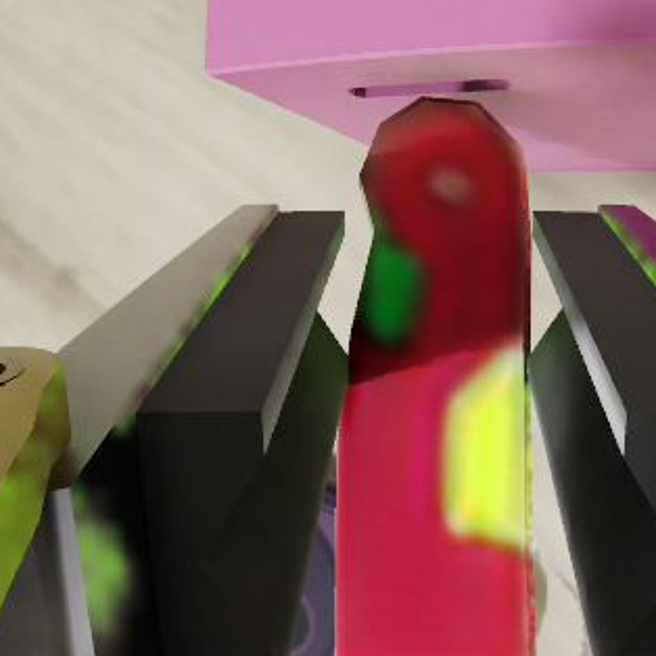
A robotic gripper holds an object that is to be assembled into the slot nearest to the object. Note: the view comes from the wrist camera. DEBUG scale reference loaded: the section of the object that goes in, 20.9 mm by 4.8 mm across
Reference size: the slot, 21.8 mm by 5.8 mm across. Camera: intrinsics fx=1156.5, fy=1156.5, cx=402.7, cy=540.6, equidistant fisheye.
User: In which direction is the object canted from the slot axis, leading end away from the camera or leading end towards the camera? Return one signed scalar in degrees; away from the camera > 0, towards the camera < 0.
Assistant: 8
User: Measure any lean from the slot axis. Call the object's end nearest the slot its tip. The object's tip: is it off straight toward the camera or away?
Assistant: Away, by 8°.
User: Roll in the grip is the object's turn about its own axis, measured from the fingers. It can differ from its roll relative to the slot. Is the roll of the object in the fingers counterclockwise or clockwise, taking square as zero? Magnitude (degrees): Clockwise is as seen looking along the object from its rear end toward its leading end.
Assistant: Counterclockwise, 1°
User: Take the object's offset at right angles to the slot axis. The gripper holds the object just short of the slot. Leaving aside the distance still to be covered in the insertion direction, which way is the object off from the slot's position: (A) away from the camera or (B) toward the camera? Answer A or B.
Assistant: B
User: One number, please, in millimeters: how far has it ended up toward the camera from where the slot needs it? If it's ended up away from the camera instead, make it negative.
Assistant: +4.2 mm
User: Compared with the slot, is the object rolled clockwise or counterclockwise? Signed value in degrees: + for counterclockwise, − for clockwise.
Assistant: -18
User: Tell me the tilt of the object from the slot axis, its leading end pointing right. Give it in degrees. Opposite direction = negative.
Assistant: -1
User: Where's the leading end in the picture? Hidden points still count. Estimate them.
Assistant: (444, 100)
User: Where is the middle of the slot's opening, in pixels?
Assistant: (429, 88)
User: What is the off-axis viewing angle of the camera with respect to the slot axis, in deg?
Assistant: 76°
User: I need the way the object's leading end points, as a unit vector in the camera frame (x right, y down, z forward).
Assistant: [0.01, -1.00, -0.01]
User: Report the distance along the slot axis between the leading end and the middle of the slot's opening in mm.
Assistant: 2.5 mm
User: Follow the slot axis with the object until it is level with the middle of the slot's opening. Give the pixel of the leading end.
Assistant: (444, 80)
